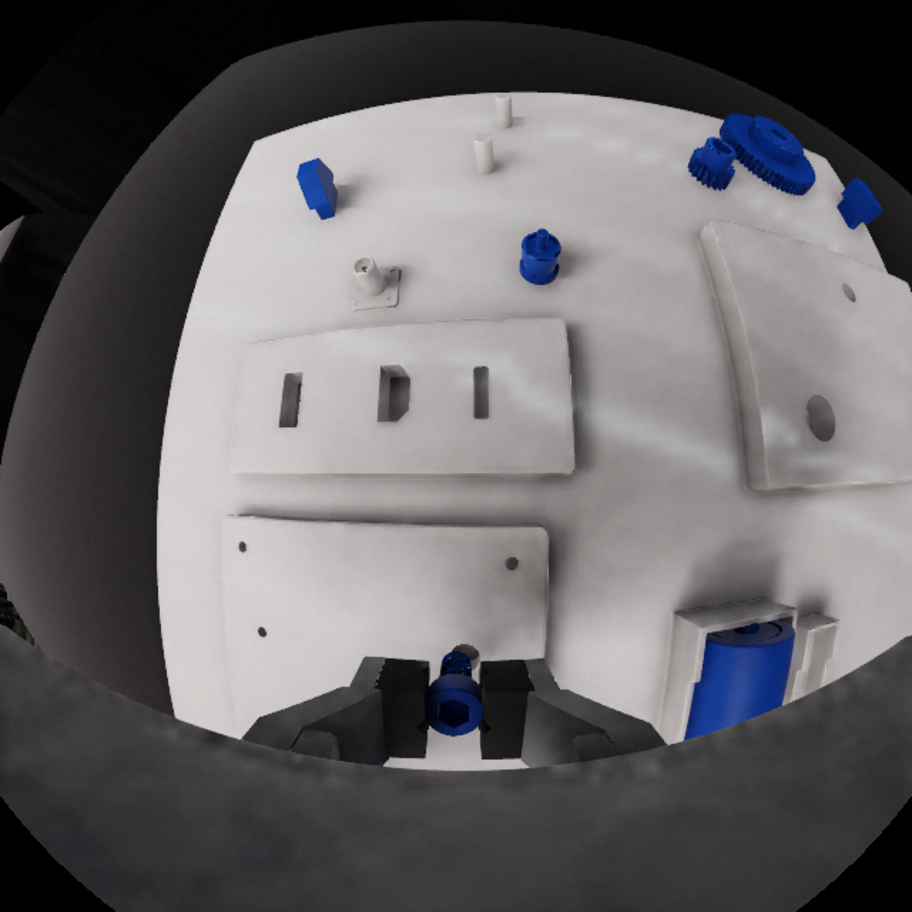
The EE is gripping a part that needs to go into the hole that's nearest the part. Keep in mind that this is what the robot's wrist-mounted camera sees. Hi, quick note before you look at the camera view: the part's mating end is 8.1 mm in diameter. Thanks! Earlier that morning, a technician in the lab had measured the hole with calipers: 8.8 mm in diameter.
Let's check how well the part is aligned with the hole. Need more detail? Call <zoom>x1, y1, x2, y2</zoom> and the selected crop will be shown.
<zoom>400, 590, 550, 740</zoom>
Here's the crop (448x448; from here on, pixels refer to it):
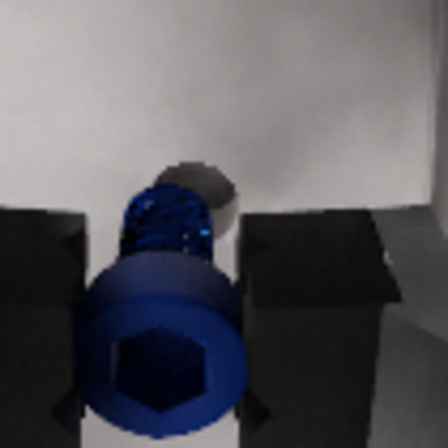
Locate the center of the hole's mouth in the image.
(193, 204)
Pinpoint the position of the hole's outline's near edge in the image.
(205, 165)
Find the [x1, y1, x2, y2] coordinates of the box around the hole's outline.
[148, 163, 237, 244]
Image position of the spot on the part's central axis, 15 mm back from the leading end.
(163, 290)
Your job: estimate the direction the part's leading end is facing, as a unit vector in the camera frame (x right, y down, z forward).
[0.02, 0.13, 0.99]
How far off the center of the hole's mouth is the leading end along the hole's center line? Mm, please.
9 mm
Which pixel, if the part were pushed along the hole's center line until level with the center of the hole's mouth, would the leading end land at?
(177, 189)
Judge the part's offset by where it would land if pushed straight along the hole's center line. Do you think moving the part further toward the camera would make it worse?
Yes
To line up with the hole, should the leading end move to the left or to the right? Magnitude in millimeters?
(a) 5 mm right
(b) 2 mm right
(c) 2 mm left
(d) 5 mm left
b
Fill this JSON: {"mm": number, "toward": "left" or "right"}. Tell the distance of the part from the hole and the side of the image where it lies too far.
{"mm": 2, "toward": "left"}
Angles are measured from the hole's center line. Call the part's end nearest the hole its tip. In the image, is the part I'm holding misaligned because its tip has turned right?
No
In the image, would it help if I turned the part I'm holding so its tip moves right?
Yes
